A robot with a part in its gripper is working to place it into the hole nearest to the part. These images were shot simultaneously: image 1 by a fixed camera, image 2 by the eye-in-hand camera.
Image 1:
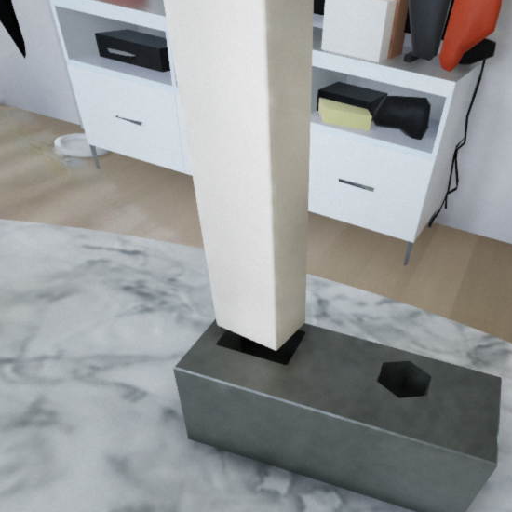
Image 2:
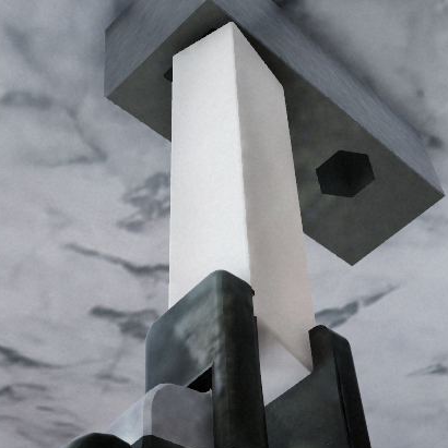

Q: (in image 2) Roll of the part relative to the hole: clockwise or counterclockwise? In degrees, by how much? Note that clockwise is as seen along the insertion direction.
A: 12 deg clockwise
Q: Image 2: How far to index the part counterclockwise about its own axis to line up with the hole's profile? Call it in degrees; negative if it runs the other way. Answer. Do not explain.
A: 12
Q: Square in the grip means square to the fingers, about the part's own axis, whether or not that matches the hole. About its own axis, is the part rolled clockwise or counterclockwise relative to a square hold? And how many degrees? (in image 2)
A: 14 deg clockwise
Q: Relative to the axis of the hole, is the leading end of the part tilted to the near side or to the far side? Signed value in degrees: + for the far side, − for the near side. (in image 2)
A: 0
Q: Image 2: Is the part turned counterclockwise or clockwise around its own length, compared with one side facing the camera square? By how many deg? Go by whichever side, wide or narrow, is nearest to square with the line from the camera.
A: 31 deg counterclockwise
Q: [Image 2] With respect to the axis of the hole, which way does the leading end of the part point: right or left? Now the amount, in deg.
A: 3 deg right
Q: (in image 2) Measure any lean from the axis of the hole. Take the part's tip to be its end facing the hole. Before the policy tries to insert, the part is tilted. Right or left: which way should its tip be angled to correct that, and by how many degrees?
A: Left, 3 degrees
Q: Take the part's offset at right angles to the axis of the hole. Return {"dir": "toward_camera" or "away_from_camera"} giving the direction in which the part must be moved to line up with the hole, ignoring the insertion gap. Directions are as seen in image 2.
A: {"dir": "away_from_camera"}
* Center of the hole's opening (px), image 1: [262, 338]
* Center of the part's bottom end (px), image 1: [261, 324]
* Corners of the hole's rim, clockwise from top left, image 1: [240, 313], [306, 332], [287, 365], [215, 344]
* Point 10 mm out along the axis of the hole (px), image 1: [262, 312]
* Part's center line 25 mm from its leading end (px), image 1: [256, 253]
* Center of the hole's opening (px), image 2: [223, 79]
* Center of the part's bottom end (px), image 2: [229, 71]
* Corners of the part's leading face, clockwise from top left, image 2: [171, 55], [232, 19], [284, 87], [226, 119]
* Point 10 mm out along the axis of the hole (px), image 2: [226, 101]
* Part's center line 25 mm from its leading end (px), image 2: [233, 131]
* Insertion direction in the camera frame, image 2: [-0.18, -0.68, 0.72]
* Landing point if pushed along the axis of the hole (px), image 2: [228, 66]
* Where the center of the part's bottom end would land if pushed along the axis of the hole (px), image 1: [261, 330]
